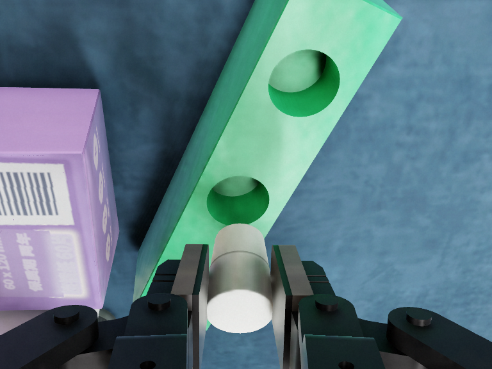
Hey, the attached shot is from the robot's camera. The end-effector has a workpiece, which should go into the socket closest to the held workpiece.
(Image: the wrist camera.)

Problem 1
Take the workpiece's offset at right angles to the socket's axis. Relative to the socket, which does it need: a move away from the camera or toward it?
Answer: toward
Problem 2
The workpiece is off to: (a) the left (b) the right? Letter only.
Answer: a
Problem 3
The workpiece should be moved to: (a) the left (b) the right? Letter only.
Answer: b
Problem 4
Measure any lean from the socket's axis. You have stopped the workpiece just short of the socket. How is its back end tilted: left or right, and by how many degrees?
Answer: Left, 5.4°
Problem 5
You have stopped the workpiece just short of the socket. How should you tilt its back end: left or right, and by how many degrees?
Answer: Right, 5.4°
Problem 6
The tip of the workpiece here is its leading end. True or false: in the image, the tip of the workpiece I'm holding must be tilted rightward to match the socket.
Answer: False
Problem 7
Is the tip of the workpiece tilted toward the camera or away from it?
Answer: toward
